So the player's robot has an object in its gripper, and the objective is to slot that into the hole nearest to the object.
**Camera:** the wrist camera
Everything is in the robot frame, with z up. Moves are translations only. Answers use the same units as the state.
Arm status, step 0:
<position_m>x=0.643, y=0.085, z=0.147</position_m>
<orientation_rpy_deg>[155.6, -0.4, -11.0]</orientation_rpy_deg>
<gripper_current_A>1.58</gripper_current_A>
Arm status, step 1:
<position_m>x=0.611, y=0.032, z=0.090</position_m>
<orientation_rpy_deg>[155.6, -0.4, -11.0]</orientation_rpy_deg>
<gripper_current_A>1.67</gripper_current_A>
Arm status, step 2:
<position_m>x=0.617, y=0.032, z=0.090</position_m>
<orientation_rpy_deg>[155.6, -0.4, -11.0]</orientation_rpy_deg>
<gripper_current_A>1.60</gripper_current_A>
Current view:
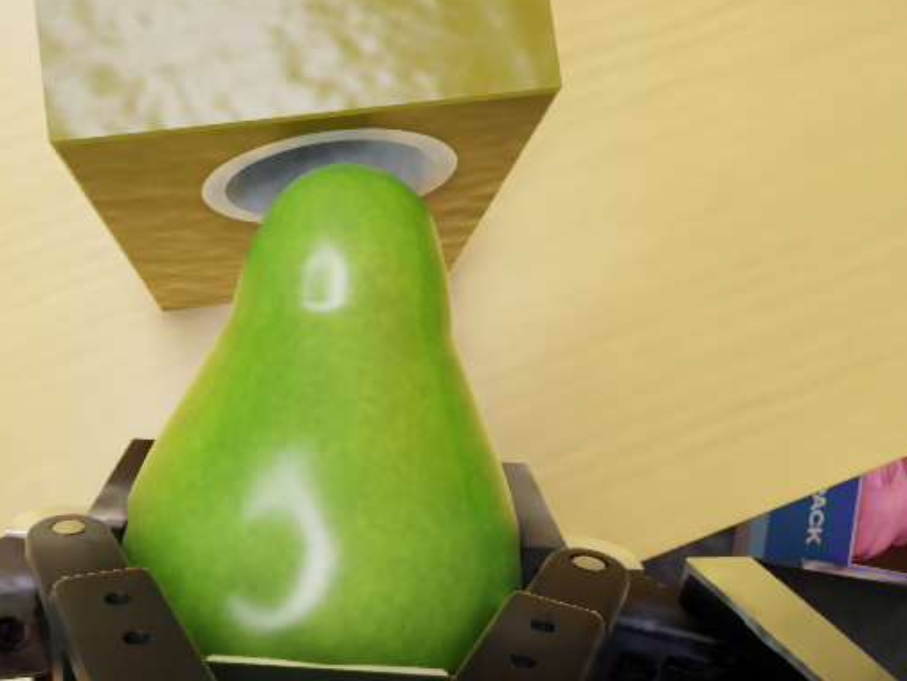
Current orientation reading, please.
[155.6, -0.4, -11.0]

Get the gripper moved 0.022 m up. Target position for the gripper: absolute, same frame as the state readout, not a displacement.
x=0.617, y=0.032, z=0.112
